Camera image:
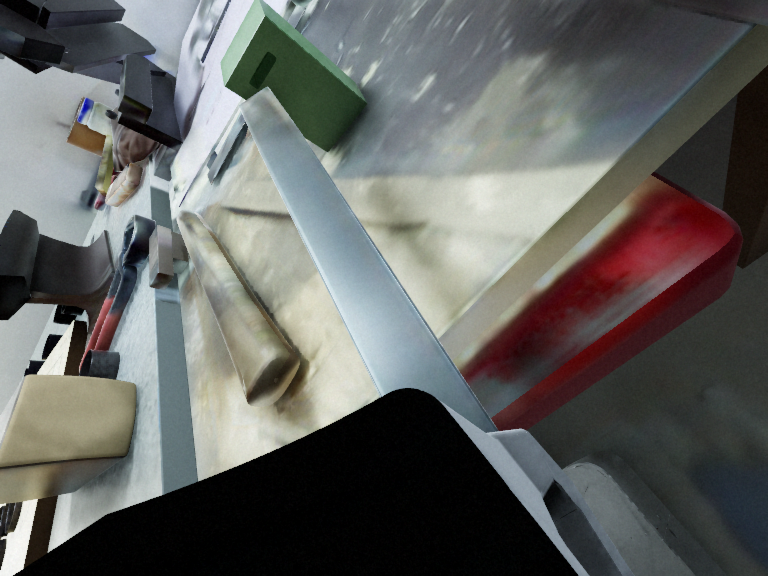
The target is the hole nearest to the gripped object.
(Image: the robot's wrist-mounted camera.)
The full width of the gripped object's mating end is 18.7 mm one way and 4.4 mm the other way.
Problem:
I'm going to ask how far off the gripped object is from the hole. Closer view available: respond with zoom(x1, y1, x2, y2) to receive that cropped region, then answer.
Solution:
zoom(190, 50, 380, 240)
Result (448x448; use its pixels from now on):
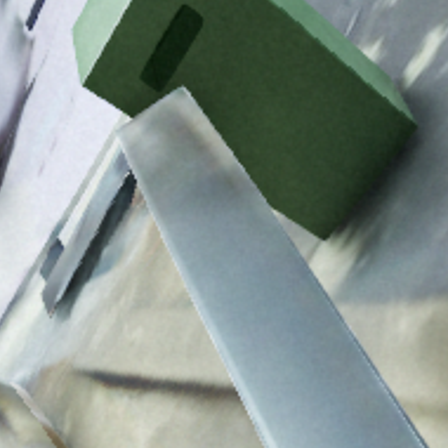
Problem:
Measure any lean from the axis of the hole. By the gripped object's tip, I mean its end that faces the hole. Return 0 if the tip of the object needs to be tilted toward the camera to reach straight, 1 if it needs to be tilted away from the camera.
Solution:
0
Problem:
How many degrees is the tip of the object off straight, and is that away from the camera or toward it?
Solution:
3°, away from the camera
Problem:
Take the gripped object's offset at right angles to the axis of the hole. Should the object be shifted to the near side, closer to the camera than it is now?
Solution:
Yes
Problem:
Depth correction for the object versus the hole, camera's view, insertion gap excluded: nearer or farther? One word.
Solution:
nearer
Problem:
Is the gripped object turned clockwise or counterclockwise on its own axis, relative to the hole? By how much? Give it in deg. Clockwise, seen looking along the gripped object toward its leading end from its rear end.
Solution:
Clockwise, 25 degrees
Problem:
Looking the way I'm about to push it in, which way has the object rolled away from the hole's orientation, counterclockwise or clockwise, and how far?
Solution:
Clockwise, 25°.
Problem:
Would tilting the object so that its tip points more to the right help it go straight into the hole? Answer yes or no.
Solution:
yes
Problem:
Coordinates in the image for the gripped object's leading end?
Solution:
[154, 117]
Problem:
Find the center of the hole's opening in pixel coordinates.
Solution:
[171, 49]
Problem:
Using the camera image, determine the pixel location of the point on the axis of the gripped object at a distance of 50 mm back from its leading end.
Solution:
[221, 233]
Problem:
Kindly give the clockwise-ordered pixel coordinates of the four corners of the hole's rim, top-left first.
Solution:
[183, 1], [207, 19], [160, 94], [136, 78]
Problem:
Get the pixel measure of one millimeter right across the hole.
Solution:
4.5
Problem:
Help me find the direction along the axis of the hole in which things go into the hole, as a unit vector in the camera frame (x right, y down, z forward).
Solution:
[-0.32, -0.78, 0.53]
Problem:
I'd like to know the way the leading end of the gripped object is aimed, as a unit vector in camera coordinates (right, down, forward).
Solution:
[-0.44, -0.71, 0.54]
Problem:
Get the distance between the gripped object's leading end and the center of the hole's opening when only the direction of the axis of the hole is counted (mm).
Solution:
24.5 mm
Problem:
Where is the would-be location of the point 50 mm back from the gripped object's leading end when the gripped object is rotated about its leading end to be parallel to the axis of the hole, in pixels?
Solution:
[188, 254]
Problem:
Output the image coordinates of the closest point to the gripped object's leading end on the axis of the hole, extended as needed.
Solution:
[187, 101]
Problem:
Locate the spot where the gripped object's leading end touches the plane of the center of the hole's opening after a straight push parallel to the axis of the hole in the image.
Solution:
[141, 63]
